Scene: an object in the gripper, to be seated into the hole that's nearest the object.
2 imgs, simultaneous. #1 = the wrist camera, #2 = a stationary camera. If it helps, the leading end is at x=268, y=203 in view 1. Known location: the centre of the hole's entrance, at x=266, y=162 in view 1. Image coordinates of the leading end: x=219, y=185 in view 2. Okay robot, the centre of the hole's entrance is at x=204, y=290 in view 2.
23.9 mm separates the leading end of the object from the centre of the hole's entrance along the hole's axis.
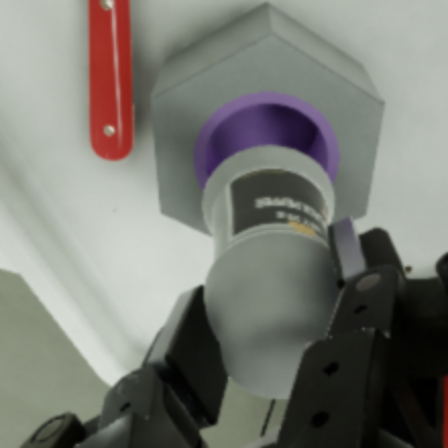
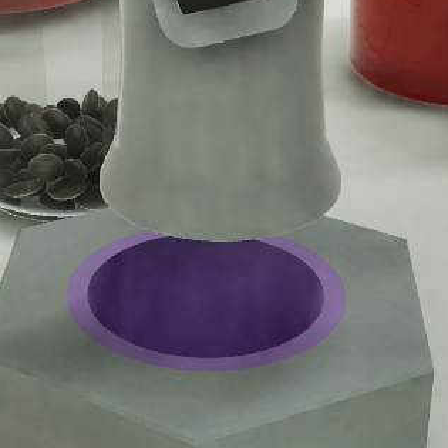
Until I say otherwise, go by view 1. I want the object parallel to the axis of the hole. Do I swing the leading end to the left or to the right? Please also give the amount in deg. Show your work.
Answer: Leading end at x=268, y=203
50 mm back along its center line: x=277, y=304
If it were straight, that would be at x=276, y=305
The difference has a component of 1.3 px to the right
At about 3.81 px/mm, that's 1.3 / 3.81 = 0.3 mm
Its rear end leans asin(0.3 / 50) = 0° that way
So: 0°
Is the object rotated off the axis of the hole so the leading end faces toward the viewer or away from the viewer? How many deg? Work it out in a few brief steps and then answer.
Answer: If it were straight, the object would be seen about 32° from end-on
It's seen about 32° from end-on
Its rear end leans 32 - 32 = 0°
So: 0°
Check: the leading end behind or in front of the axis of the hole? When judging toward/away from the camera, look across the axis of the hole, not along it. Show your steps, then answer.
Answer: View 1: leading end at x=268, y=203, hole at x=266, y=162
View 2: leading end at x=219, y=185, hole at x=204, y=290
Let g be the gap along the axis, d the offset away from view 1's camera, and s the offset to the right in view 1
s ≈ -0.5 mm
In view 1 it looks 13.9 mm out along the axis: 0.47 g + 0.88 d = 13.9
In view 2 it looks 19.4 mm out along the axis: 0.85 g - 0.23 d + 0.47 s = 19.4
Solving: g = 23.9 mm, d = 3.0 mm
So: behind
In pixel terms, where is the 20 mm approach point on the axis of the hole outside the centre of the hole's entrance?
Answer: x=269, y=189
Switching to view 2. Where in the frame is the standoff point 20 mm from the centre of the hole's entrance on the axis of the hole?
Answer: x=205, y=199
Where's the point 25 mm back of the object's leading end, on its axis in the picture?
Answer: x=220, y=58
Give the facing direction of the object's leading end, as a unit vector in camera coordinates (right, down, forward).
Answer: [0.04, 0.89, 0.46]
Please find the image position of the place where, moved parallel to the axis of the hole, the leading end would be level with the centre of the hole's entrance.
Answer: x=217, y=295
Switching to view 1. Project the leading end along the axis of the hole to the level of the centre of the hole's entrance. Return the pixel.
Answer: x=265, y=169
